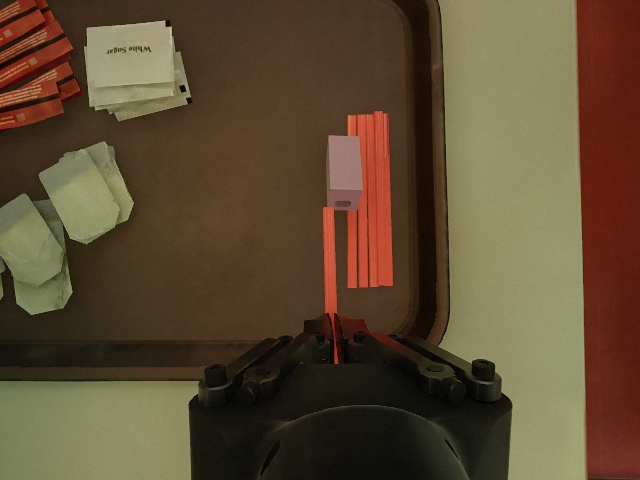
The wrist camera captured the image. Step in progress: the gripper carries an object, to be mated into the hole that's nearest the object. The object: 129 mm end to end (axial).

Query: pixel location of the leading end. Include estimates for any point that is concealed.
(328, 207)
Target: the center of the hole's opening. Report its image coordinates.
(342, 203)
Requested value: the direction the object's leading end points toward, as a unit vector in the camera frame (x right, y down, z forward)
[-0.02, -0.96, 0.26]
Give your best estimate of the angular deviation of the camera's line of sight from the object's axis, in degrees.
70
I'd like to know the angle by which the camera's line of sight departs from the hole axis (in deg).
56
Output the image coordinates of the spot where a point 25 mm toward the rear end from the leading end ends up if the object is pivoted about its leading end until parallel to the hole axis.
(329, 244)
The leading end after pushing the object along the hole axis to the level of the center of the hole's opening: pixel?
(328, 194)
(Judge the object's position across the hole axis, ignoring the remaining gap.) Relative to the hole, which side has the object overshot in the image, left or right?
Left
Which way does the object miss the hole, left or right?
left
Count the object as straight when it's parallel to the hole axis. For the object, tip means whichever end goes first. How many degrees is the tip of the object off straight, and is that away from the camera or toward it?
14°, toward the camera
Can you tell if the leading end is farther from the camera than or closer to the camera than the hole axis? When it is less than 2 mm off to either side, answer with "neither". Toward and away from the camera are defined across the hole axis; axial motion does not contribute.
Closer
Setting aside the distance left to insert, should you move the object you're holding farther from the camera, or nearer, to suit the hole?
Farther
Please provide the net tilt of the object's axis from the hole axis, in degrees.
14
